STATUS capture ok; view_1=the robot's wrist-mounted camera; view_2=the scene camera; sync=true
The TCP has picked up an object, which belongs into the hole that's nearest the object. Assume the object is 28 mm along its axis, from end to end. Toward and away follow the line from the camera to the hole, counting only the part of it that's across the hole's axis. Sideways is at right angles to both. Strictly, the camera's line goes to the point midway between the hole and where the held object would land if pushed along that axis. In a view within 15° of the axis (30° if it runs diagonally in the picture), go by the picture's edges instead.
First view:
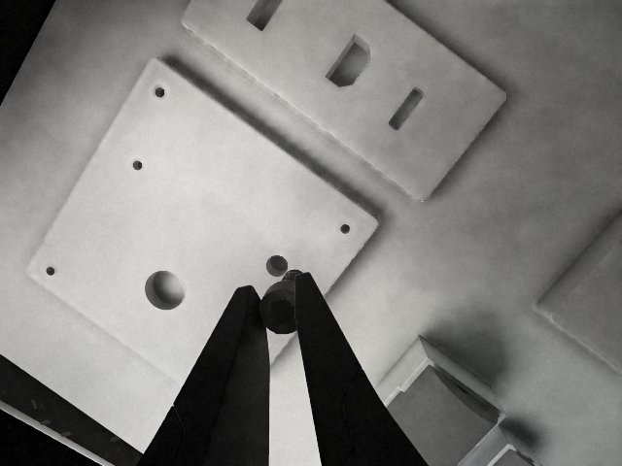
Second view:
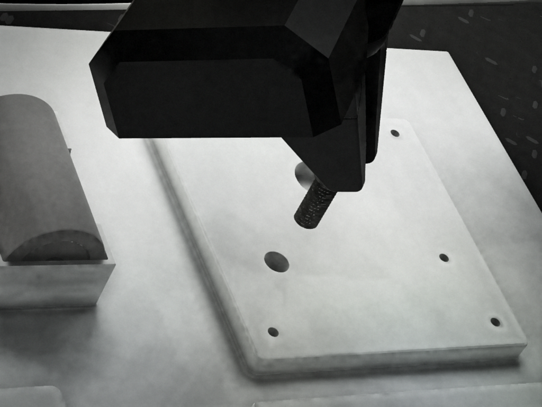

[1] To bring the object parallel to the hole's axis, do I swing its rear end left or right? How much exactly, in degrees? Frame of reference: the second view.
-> right, 1°
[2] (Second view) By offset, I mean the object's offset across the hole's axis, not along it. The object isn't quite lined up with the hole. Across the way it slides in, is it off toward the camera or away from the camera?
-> toward
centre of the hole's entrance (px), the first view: (277, 266)
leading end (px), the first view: (295, 280)
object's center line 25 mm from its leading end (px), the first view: (284, 307)
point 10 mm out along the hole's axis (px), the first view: (272, 272)
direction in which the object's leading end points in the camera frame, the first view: [0.08, -0.18, 0.98]
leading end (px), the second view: (305, 220)
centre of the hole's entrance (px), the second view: (276, 261)
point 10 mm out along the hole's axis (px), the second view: (288, 242)
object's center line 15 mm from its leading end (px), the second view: (324, 188)
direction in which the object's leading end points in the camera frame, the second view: [-0.38, 0.67, 0.64]
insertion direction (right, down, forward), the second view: [-0.39, 0.67, 0.64]
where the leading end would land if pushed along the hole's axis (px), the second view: (267, 283)
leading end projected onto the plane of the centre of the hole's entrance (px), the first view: (304, 259)
